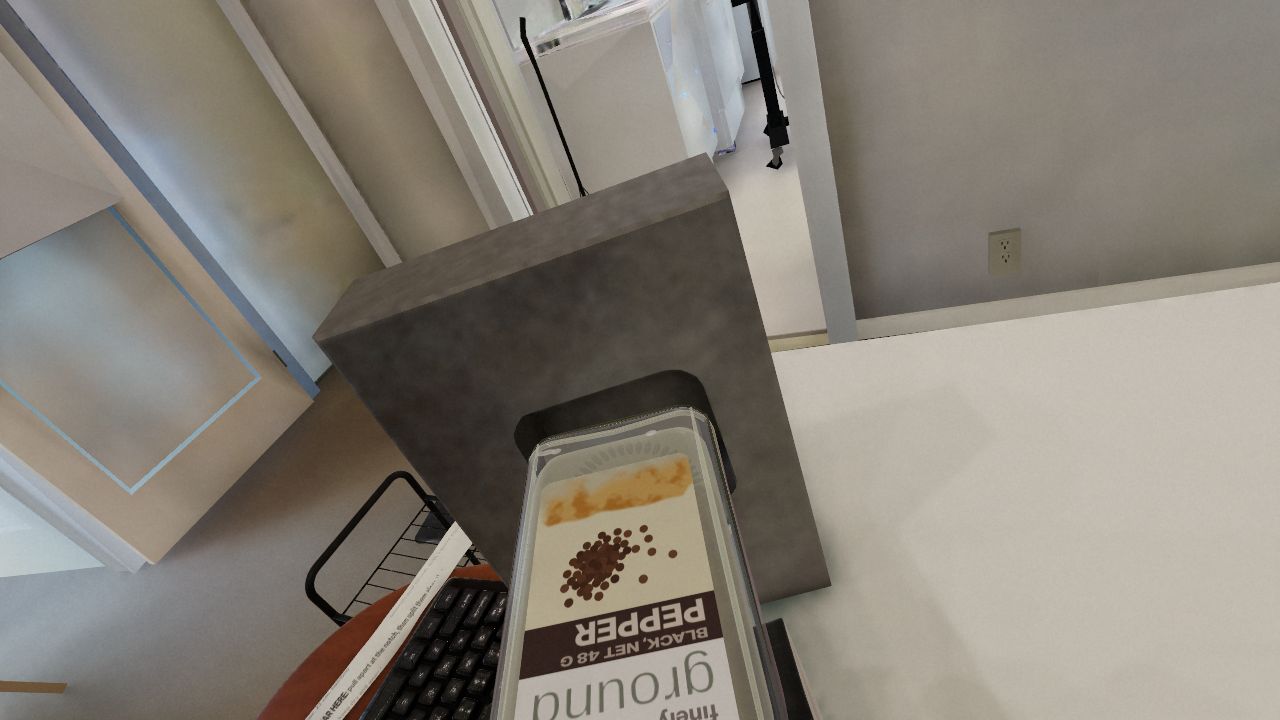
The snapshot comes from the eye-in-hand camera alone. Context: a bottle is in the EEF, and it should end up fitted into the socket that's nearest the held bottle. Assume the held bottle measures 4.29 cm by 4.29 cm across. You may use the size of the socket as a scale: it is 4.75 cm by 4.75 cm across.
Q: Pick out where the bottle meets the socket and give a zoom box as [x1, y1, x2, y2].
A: [360, 210, 870, 720]
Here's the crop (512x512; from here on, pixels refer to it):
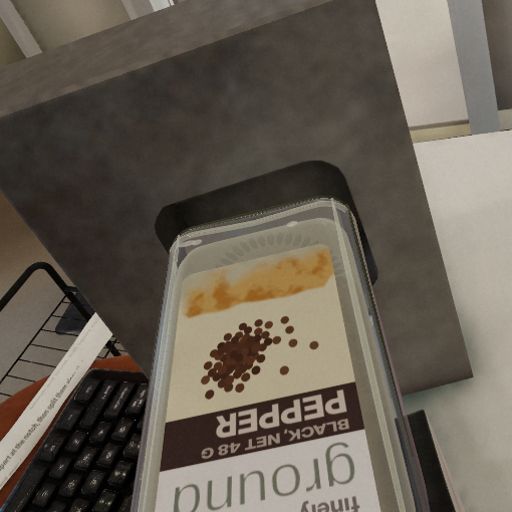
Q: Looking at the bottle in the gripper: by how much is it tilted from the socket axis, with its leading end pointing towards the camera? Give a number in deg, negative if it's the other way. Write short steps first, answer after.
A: If it were straight, the bottle would be seen about 46° from end-on
It's seen about 42° from end-on
Its rear end leans 46 - 42 = 4° towards the camera, so its leading end points away from the camera
Answer: -4
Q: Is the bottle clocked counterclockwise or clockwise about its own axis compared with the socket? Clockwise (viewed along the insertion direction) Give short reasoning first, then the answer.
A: Across its leading end, its midline runs from [193, 294] to [362, 255]
Matched to the socket, that would run from [195, 299] to [360, 250]
So it's rolled about 5° clockwise
Answer: Clockwise
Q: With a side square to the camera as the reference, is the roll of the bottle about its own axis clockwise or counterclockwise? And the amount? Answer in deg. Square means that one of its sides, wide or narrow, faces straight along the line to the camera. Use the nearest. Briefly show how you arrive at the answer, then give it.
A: Across its leading end, its midline runs from [193, 294] to [362, 255]
Square to the camera, that would run from [189, 282] to [363, 268]
So it's rolled about 11° counterclockwise
Answer: 11 degrees counterclockwise
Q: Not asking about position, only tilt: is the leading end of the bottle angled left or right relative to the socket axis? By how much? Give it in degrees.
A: 0 degrees
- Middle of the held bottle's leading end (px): [276, 275]
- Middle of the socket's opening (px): [271, 253]
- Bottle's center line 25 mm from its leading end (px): [283, 359]
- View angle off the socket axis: 44 degrees
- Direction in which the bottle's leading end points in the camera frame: [-0.06, -0.51, 0.86]
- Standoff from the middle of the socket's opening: 7.6 mm
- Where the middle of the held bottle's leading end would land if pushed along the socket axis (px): [275, 253]
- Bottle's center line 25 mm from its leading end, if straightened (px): [284, 363]
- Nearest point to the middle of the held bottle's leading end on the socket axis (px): [273, 275]
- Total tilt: 3 degrees
